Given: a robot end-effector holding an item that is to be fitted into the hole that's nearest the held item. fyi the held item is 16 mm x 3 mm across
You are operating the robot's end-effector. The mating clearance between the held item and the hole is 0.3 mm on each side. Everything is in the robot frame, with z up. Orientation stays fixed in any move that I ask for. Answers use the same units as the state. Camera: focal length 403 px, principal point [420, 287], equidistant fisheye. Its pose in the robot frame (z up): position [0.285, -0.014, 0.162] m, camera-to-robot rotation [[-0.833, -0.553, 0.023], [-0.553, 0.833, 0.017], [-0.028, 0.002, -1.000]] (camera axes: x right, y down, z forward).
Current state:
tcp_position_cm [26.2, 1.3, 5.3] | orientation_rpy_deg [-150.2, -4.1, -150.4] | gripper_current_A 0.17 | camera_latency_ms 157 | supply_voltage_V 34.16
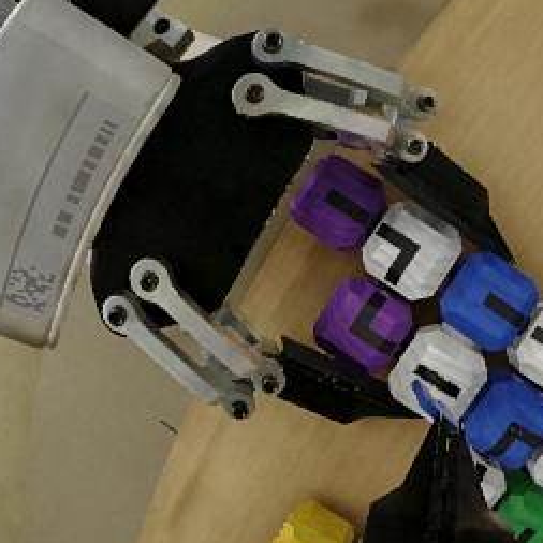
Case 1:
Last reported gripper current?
0.17 A
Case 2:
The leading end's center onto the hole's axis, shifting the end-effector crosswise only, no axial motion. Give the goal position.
[26.1, 0.8, 5.3]
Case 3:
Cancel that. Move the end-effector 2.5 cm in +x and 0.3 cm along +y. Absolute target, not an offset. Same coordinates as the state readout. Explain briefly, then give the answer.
Now at [26.2, 1.3, 5.3]
Move by [2.5, 0.3, 0.0]
x: 26.2 + 2.5 = 28.7
y: 1.3 + 0.3 = 1.6
z: 5.3 + 0.0 = 5.3
=> [28.7, 1.6, 5.3]
